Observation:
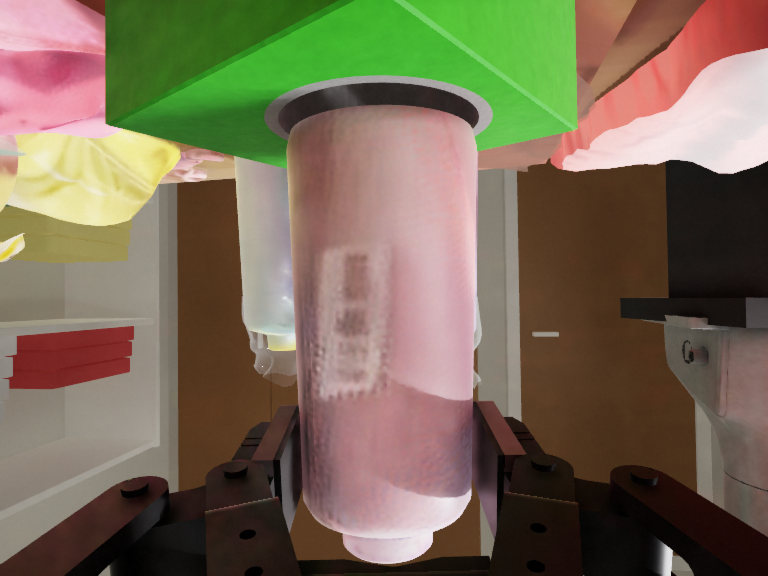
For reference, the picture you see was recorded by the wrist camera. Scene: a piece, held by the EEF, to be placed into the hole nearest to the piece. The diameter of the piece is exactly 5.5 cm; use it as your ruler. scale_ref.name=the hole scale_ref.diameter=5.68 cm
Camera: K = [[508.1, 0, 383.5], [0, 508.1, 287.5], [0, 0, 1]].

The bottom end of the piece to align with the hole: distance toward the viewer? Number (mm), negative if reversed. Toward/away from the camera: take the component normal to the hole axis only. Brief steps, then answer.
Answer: Leading end at (381, 133), hole at (378, 124)
Gap along the axis ≈ 1.6 mm
Pushed straight in, it lands at (381, 127)
Its miss has a component of 3.5 px away from the viewer
Scale that way ≈ 1.16 px/mm
Offset = 3.5 / 1.16 = 3.0 mm
Final answer: +3.0
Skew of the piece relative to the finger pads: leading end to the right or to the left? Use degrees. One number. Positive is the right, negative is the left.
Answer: 0
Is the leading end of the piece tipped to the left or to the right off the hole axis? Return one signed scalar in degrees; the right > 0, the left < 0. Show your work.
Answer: Leading end at (381, 133)
50 mm back along its center line: (384, 303)
If it were straight, that would be at (383, 303)
The difference has a component of 0.6 px to the right
At about 3.42 px/mm, that's 0.6 / 3.42 = 0.2 mm
Its back end leans asin(0.2 / 50) = 0° that way
Final answer: 0
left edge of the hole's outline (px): (279, 125)
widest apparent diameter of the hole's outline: 200 px
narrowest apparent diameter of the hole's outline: 70 px
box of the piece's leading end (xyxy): [289, 98, 472, 157]
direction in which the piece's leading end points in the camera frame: [-0.02, -1.00, 0.01]
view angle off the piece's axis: 72°
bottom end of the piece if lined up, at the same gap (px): (378, 130)
